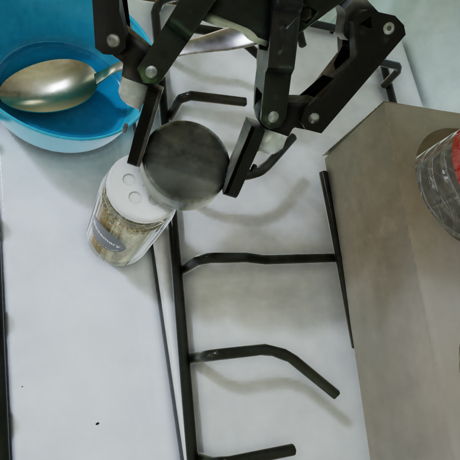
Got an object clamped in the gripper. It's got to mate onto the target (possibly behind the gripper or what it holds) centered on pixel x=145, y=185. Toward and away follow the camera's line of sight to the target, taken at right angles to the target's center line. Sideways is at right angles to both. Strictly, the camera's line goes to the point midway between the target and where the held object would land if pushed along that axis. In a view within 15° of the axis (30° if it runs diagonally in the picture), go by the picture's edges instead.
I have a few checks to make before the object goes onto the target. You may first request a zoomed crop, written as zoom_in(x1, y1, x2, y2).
zoom_in(80, 80, 290, 290)
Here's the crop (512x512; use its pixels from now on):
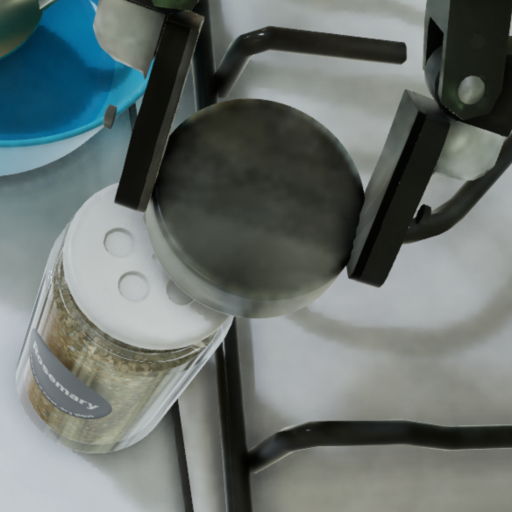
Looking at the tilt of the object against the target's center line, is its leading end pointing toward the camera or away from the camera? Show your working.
If it were straight, the object would be seen about 30° from end-on
It's seen about 25° from end-on
Its top leans 30 - 25 = 5° toward the camera, so its leading end points away from the camera
So: away
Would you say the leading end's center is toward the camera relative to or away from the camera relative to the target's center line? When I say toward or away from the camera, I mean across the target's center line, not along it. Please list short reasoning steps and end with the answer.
Leading end at (250, 220), target at (158, 258)
Gap along the axis ≈ 5.6 mm
Pushed straight on, it lands at (243, 231)
Its miss has a component of 66.3 px away from the camera
Scale that way ≈ 4.07 px/mm
Offset = 66.3 / 4.07 = 16.3 mm
So: away
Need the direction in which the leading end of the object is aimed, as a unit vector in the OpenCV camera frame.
[-0.28, 0.26, 0.92]
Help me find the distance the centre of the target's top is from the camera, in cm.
24.4 cm
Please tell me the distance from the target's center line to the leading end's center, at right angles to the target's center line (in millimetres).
20.6 mm
